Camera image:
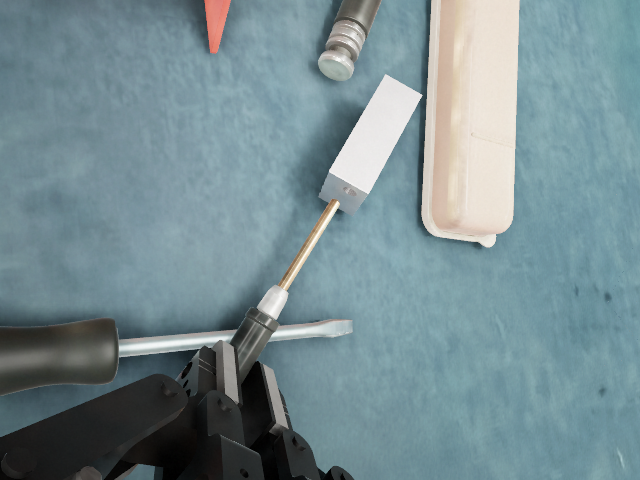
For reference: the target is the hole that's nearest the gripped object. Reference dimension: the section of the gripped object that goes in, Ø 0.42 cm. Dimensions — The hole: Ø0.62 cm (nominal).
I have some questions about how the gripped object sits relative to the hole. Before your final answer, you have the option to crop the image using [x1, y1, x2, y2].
[290, 170, 390, 270]
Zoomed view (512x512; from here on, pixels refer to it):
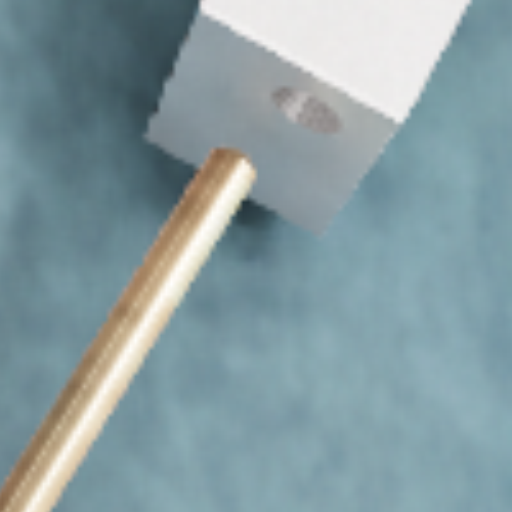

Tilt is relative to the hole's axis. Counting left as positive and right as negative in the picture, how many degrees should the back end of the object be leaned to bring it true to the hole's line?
-2.2°

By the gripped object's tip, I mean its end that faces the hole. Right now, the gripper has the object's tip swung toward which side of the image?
Right

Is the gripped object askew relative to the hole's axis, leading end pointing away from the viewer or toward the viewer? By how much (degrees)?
toward, 3.8°

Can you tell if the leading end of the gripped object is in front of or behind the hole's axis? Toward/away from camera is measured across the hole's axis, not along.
behind

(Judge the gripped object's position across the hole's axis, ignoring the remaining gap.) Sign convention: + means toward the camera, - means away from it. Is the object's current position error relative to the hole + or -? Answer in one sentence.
The error is -.
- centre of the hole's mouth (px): (307, 111)
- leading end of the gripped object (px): (239, 153)
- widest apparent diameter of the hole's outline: 77 px
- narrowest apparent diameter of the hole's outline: 32 px
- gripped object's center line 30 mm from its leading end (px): (51, 457)
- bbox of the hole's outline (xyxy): [272, 87, 341, 134]
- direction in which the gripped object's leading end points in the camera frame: [0.51, -0.83, 0.24]

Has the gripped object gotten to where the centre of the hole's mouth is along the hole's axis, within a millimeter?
no
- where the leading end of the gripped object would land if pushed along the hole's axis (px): (262, 113)
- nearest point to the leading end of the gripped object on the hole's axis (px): (284, 151)
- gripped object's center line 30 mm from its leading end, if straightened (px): (66, 459)
